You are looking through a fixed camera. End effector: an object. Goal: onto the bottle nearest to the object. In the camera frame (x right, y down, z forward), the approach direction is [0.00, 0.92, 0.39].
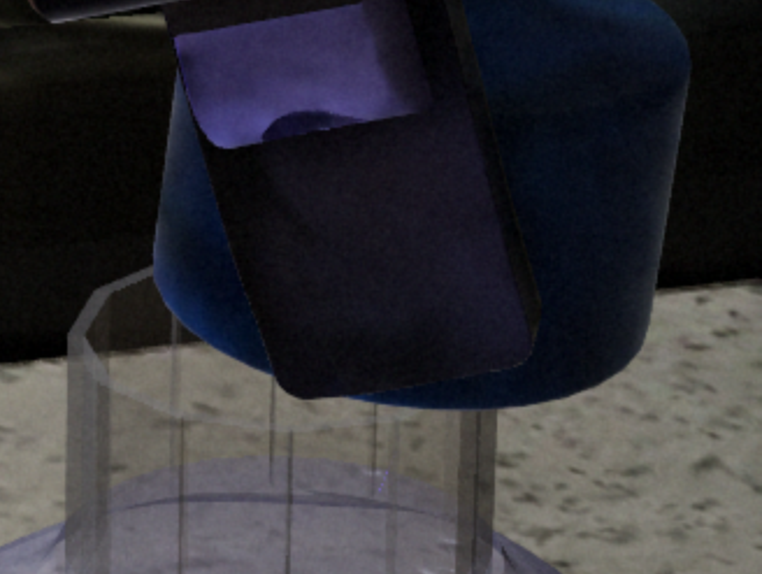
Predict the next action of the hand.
Tilt the object's tail end 6 degrees left, pivoting on its lower end. Shift the object 9.5 mm left and 1.3 mm toward the camera. Then push it straight on.
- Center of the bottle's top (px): (283, 337)
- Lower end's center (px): (397, 306)
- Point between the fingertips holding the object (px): (459, 258)
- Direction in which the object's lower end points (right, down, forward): [-0.10, 0.92, 0.39]
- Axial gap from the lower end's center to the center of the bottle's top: 2.6 mm
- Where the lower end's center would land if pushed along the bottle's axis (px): (396, 334)
